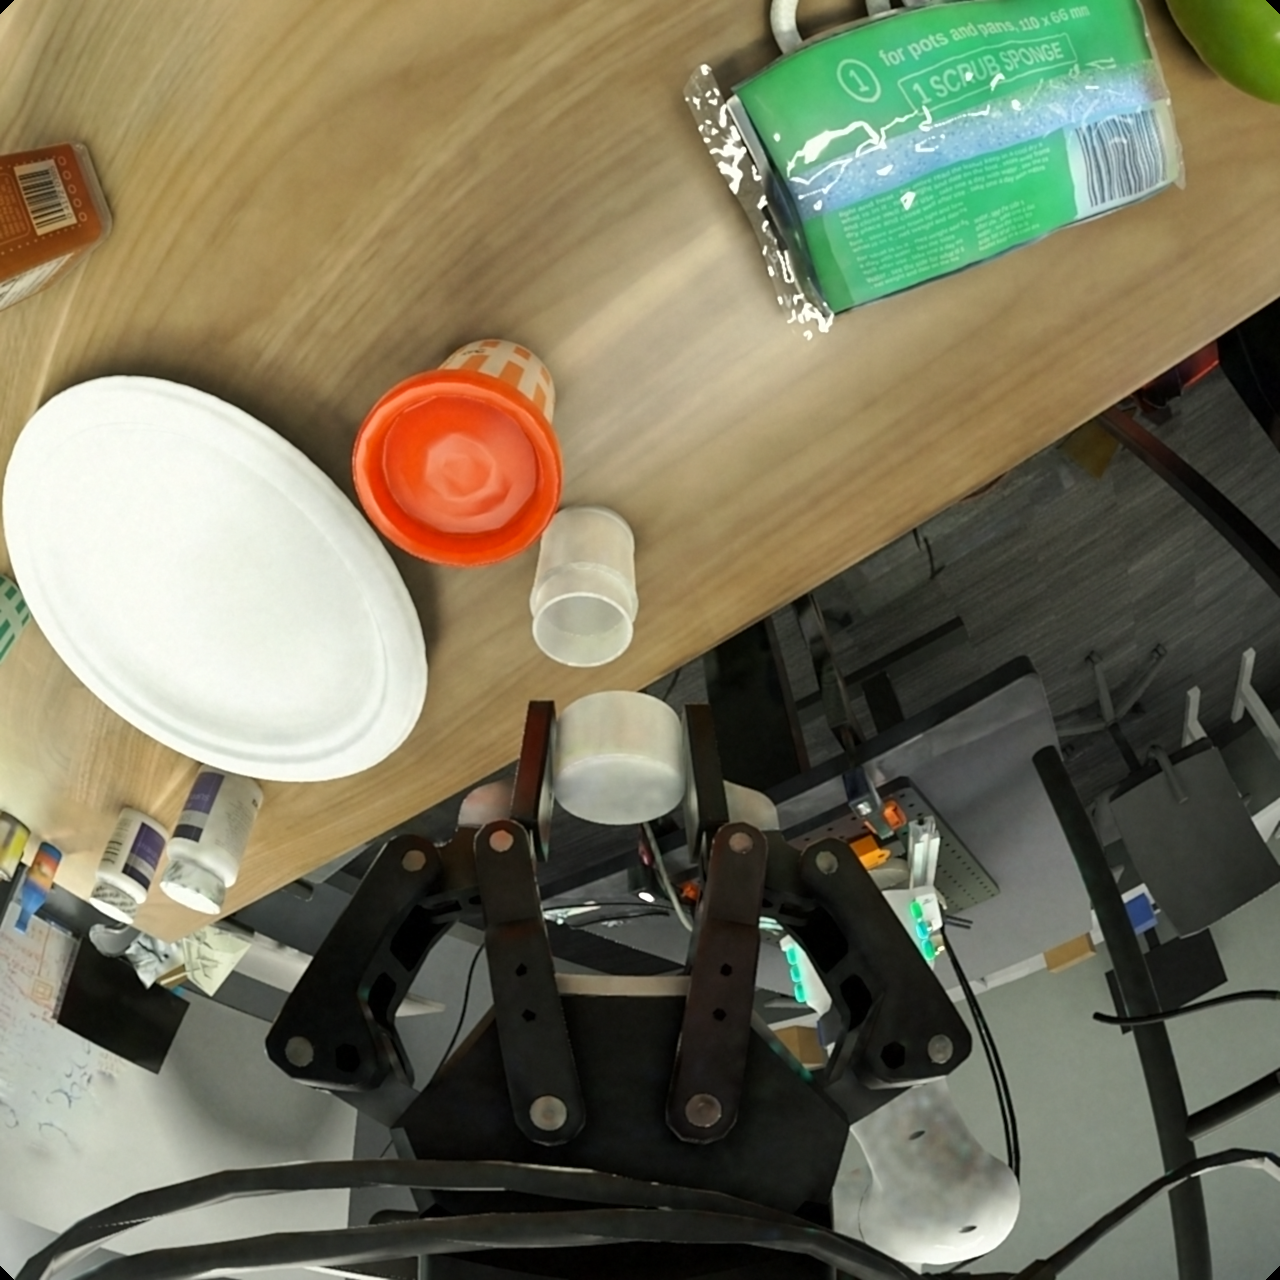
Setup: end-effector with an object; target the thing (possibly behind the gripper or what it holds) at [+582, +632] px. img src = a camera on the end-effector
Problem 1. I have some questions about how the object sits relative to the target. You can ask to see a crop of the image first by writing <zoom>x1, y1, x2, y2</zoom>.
<zoom>440, 530, 760, 850</zoom>
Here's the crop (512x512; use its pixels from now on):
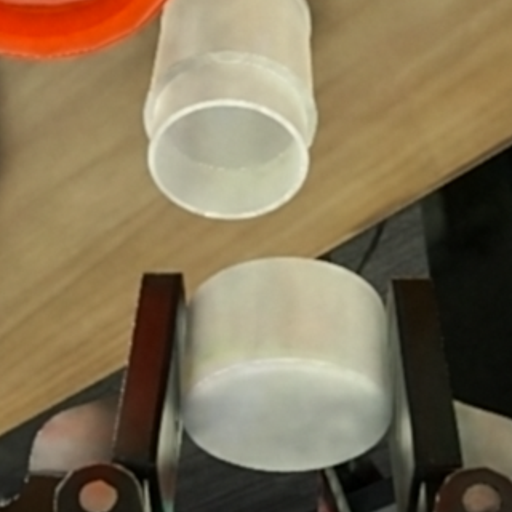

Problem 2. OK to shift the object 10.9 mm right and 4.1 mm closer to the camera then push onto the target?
No. That move goes the wrong way. Shift the object 10.9 mm left and 4.1 mm closer to the camera. Then push it straight on.

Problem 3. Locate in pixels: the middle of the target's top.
(227, 163)

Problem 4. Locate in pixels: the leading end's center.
(285, 321)

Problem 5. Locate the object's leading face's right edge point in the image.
(384, 323)

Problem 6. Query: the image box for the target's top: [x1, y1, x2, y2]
[148, 100, 308, 220]

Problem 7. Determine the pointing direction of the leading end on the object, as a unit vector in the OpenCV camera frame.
[-0.03, -0.70, 0.71]

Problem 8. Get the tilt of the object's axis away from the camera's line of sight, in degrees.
53

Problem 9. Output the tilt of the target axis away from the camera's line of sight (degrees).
42

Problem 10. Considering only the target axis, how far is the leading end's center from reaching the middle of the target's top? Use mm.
33.2 mm

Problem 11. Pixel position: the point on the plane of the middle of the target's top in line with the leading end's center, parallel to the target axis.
(285, 181)

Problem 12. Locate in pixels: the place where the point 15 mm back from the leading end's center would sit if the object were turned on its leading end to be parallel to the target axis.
(285, 396)

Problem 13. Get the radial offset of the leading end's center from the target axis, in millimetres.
11.6
